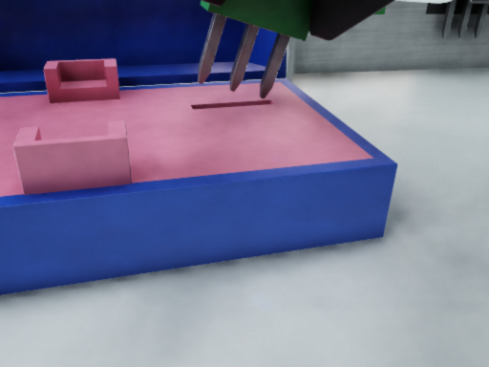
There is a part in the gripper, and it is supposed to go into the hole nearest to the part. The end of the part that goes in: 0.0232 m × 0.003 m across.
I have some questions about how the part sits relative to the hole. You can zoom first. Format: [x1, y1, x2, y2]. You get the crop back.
[140, 0, 280, 140]
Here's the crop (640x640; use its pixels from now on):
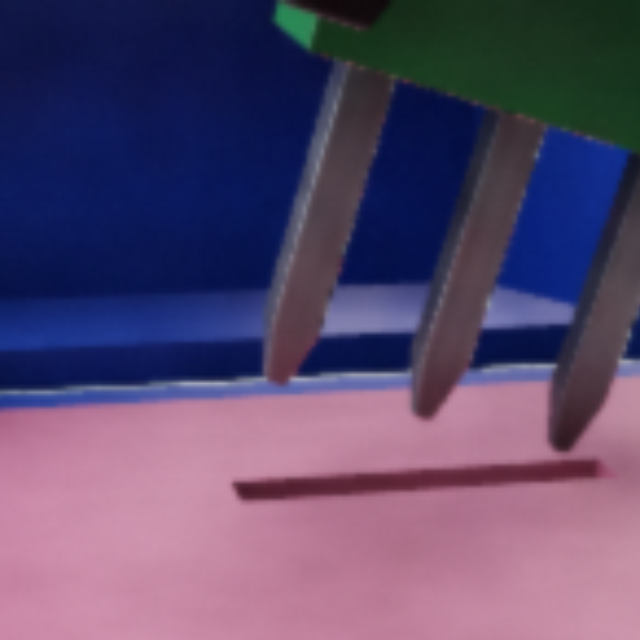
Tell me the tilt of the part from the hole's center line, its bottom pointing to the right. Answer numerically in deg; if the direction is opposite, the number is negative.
-17
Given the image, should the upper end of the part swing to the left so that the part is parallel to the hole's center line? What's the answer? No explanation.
yes
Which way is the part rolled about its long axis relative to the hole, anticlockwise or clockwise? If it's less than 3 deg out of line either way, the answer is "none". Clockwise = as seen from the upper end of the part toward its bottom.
none
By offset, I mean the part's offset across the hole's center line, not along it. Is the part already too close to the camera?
No
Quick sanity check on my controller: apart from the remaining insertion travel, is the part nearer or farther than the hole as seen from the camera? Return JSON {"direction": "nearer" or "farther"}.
{"direction": "farther"}
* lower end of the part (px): (420, 417)
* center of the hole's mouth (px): (426, 479)
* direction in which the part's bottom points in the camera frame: [-0.31, 0.86, 0.41]
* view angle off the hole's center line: 72 deg
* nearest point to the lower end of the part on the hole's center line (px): (427, 427)
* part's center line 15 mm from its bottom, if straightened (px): (423, 178)
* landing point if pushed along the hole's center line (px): (419, 468)
